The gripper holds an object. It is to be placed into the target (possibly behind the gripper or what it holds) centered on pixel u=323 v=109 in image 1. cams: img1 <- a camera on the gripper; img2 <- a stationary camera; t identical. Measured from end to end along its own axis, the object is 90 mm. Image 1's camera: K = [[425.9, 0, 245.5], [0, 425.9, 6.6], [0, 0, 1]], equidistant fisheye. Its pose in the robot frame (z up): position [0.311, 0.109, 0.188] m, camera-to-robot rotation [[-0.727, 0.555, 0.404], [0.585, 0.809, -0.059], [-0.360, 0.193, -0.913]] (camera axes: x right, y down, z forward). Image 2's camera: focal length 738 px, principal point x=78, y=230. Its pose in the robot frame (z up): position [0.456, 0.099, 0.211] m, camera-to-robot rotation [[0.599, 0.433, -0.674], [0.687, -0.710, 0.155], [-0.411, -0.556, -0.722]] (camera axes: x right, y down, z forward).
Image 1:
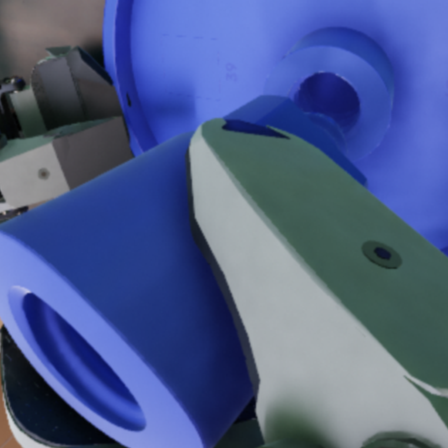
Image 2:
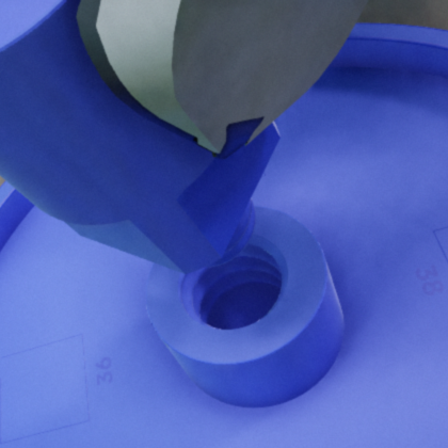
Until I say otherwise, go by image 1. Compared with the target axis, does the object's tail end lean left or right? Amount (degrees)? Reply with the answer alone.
9° left
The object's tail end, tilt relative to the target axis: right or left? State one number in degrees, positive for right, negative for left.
-9
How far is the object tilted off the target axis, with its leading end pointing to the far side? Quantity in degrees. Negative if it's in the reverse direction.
2
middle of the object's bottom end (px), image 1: x=316, y=139
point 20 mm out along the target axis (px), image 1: x=309, y=138
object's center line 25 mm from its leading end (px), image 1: x=280, y=177
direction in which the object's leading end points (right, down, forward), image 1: [0.49, -0.10, 0.87]
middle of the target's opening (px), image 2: x=231, y=280
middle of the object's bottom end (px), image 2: x=214, y=232
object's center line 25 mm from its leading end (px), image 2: x=171, y=179
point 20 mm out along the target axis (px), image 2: x=207, y=234
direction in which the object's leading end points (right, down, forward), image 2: [0.47, 0.42, 0.78]
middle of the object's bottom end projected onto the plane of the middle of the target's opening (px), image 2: x=235, y=273
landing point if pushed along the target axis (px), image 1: x=328, y=113
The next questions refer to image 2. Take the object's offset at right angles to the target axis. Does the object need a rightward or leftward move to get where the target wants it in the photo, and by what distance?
Leftward, 2 mm
